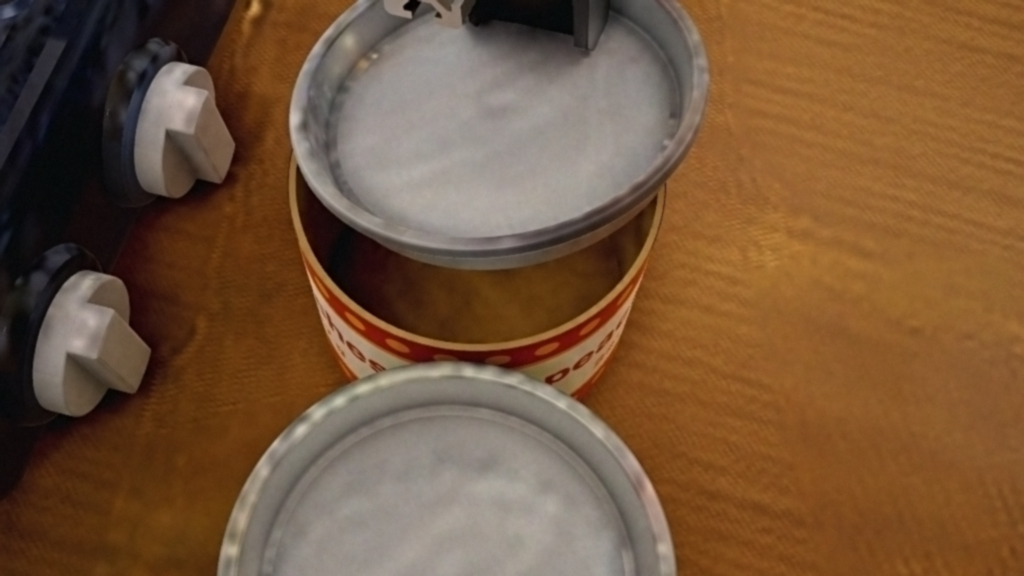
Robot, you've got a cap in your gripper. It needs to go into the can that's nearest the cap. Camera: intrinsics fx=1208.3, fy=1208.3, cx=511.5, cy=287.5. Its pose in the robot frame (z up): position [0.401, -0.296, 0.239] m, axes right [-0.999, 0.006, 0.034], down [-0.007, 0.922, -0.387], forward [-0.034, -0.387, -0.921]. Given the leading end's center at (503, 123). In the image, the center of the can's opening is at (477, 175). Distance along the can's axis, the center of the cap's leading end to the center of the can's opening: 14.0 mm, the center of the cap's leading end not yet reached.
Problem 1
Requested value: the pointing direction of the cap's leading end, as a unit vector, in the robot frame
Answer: [-0.16, 0.23, -0.96]
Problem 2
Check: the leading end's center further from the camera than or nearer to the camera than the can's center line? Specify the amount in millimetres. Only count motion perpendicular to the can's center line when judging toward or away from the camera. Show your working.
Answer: Leading end at (503, 123), can at (477, 175)
Gap along the axis ≈ 14.0 mm
Pushed straight in, it lands at (501, 164)
Its miss has a component of 11.6 px further from the camera
Scale that way ≈ 5.09 px/mm
Offset = 11.6 / 5.09 = 2.3 mm
Answer: Further, 2.3 mm
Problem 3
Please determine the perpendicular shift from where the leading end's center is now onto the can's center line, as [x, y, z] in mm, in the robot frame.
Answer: [4.0, 2.2, 0.0]
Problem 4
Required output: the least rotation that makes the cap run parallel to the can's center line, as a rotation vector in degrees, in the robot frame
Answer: [-13, -9, 0]
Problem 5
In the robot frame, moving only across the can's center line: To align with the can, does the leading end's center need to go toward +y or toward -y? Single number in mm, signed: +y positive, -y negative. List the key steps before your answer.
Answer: Move to the right ≈ -4.0 mm, along [-1.00, 0.03, 0.00]
Move further from the camera ≈ -2.3 mm, along [-0.03, -1.00, 0.00]
y: -4.0 × 0.03 + -2.3 × -1.0 = 2.2 mm
Answer: 2.2
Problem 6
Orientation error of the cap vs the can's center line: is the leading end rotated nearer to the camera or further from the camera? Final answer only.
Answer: Nearer
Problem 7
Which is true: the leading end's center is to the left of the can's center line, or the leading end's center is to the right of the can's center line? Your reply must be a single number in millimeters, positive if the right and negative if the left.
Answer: 4.0
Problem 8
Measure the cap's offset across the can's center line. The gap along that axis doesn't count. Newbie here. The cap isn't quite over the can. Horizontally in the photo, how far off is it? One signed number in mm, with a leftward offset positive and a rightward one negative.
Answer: -4.0 mm
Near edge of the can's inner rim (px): (471, 347)
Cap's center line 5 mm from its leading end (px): (499, 102)
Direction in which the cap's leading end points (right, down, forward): [0.13, 0.58, 0.80]
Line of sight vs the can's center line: 28°
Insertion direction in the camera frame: [-0.03, 0.39, 0.92]
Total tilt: 16°
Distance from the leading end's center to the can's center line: 4.6 mm
